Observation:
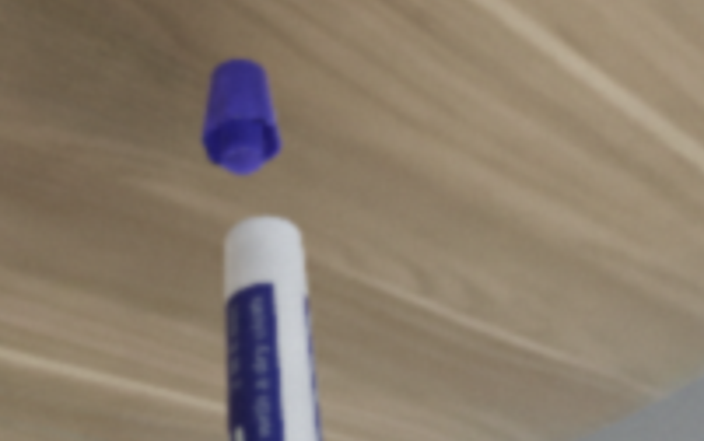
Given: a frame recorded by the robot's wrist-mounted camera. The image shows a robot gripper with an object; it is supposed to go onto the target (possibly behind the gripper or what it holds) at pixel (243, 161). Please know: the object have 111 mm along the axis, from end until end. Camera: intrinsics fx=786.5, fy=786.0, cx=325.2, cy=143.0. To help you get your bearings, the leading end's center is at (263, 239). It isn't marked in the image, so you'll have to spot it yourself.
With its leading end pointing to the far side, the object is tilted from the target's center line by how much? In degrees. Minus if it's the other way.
1

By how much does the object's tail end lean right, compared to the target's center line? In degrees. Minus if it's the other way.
-1

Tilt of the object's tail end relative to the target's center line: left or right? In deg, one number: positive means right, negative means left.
-1

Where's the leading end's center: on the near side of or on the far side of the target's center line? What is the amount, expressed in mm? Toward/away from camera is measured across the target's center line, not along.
6.2 mm to the far side

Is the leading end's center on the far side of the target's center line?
yes

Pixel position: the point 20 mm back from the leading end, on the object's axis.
(267, 316)

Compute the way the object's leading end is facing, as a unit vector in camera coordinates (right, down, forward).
[-0.10, -0.71, 0.70]

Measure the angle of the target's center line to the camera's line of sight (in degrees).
48

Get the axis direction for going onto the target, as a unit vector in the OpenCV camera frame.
[-0.11, -0.72, 0.68]

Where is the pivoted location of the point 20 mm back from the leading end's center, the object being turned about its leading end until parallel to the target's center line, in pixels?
(268, 316)

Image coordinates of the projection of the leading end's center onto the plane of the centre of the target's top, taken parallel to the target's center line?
(258, 178)

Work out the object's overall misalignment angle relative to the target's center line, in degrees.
1
